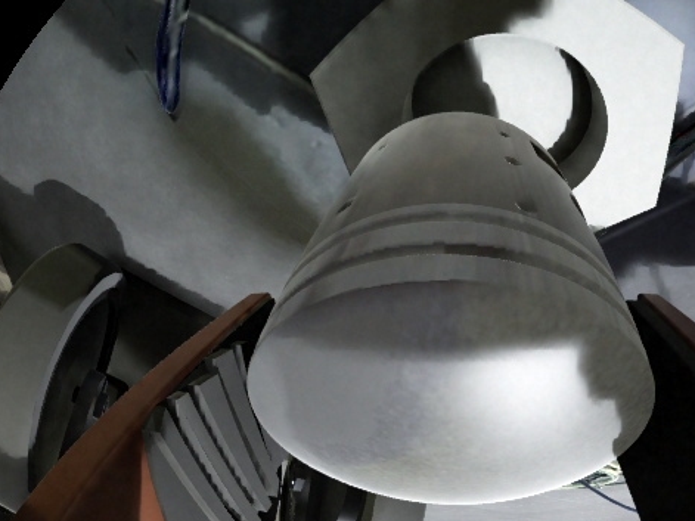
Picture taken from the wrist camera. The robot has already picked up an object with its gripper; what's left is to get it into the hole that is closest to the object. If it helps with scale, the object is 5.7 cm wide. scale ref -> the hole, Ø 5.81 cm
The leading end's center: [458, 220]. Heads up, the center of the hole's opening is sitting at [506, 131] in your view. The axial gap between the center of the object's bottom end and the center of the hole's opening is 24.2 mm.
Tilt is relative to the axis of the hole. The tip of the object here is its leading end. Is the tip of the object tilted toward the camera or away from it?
away

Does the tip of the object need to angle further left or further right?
Further right

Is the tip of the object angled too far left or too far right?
Too far left

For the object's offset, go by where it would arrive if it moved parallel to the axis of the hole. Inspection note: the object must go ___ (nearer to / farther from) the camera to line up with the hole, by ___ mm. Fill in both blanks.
Nearer to, 14 mm

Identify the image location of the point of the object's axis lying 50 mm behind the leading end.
[451, 384]

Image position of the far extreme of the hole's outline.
[503, 211]

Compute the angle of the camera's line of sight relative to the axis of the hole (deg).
24.7°

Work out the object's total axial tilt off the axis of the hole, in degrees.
9.2°
